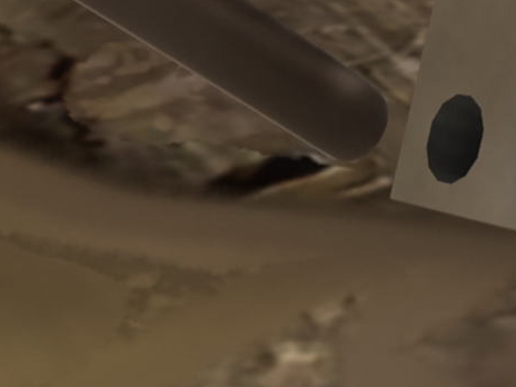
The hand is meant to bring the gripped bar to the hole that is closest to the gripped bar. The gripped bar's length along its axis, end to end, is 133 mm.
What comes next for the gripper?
Tilt the gripped bar's rear end 14 degrees toward the bottom of the picture and 5 degrees nearer to the camera, pivoting on its leading end. Move the gripped bar 3 mm toward the top of the picture and 2 mm further from the camera. Then slide it straight in.
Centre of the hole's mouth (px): (454, 138)
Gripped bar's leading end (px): (375, 135)
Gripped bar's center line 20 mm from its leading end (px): (264, 66)
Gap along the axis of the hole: 16 mm
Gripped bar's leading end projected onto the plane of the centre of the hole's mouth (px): (455, 158)
